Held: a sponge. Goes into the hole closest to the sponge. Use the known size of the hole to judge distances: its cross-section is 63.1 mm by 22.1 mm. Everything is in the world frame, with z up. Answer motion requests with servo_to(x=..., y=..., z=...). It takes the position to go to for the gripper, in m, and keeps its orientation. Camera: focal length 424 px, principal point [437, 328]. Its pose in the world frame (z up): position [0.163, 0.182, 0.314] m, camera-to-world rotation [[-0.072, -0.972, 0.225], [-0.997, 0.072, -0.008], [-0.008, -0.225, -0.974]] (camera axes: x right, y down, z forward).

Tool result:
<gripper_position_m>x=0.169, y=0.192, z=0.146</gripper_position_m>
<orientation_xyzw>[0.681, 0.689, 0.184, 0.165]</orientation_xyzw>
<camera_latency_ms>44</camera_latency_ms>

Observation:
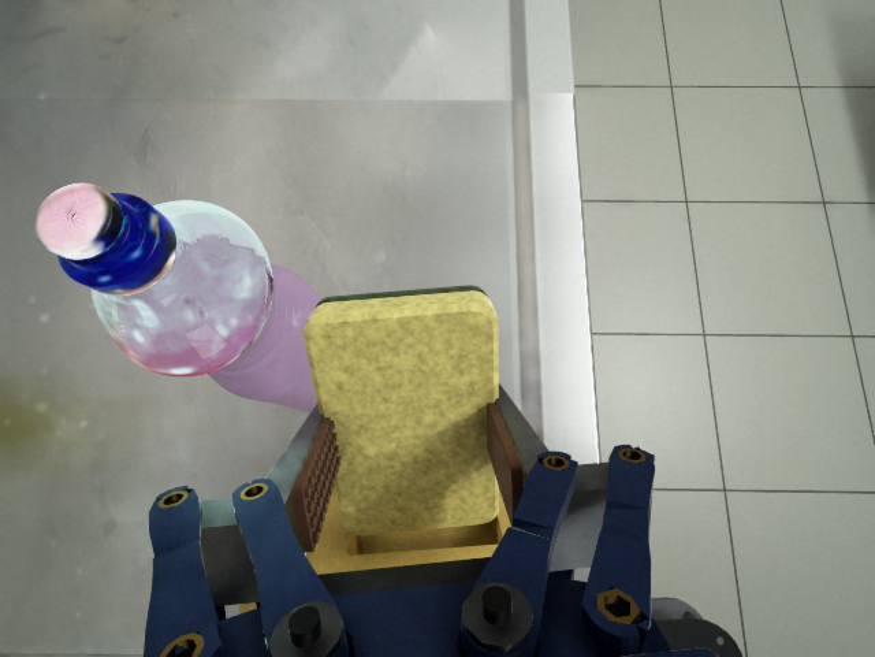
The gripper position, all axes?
x=0.169, y=0.192, z=0.146

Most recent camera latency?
44 ms
